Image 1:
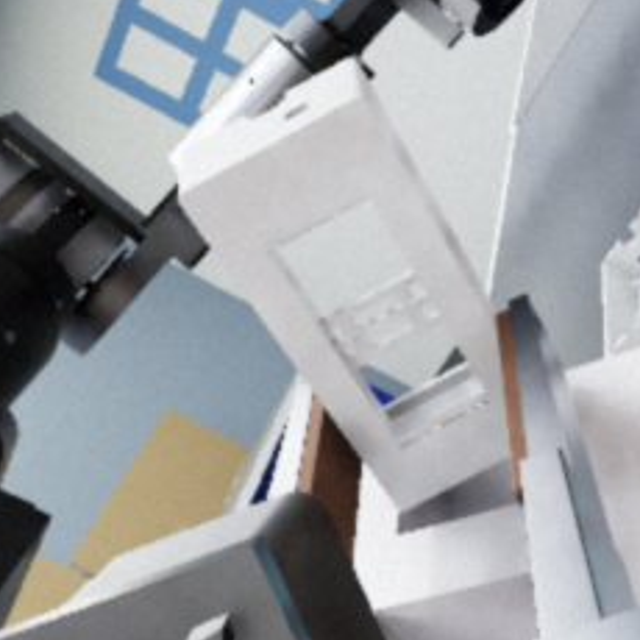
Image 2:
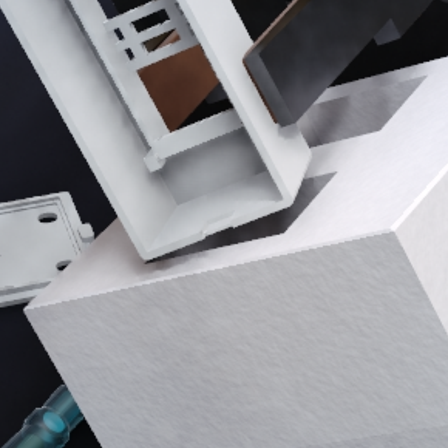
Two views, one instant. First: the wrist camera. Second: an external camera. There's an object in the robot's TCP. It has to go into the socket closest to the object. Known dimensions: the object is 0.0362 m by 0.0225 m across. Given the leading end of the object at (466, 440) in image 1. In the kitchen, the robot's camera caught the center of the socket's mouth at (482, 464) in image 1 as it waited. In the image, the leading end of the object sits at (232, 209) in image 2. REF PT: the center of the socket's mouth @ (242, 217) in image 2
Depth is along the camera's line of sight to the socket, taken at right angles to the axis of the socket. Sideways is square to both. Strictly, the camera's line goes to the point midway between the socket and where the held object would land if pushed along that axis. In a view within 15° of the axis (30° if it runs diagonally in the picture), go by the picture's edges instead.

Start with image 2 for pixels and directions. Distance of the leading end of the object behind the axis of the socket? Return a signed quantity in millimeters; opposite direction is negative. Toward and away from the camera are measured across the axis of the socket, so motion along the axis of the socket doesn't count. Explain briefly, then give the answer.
Image 2: leading end at (232, 209), socket at (242, 217)
Image 1: leading end at (466, 440), socket at (482, 464)
Let g be the gap along the axis, d the offset away from image 2's camera, and s the offset to the right in image 2
s ≈ -1.1 mm
In image 2 it looks 2.4 mm out along the axis: 0.95 g + 0.3 d = 2.4
In image 1 it looks 5.9 mm out along the axis: 0.78 g - 0.6 d - 0.18 s = 5.9
Solving: g = 3.9 mm, d = -4.4 mm
Final answer: -4.4
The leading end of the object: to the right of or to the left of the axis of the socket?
Left
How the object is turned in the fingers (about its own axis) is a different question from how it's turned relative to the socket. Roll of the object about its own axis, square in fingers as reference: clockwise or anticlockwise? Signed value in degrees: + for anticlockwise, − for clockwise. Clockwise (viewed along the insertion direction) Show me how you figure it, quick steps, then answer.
Across its leading end, its midline runs from (159, 238) to (308, 180)
Square in the fingers, that would run from (164, 230) to (302, 188)
So it's rolled about 11° anticlockwise
Final answer: 11
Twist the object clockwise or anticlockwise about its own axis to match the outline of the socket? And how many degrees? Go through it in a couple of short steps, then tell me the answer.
Across its leading end, its midline runs from (159, 238) to (308, 180)
Matched to the socket, that would run from (169, 225) to (298, 193)
So it's rolled about 18° anticlockwise
Final answer: Clockwise, 18°
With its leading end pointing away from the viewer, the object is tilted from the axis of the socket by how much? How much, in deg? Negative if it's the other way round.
-1
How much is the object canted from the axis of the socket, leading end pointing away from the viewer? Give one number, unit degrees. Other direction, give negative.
-1
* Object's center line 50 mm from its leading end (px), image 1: (347, 251)
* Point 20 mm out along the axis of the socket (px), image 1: (437, 395)
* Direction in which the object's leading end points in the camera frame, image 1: [0.44, 0.78, 0.45]
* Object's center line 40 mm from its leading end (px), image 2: (141, 42)
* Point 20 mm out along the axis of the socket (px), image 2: (198, 135)
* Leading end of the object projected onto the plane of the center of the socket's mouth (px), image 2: (241, 225)
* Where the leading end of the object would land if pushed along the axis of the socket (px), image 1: (474, 453)
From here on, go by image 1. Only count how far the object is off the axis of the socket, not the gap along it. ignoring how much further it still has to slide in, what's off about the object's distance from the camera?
it's too far
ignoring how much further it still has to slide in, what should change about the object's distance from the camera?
make it closer
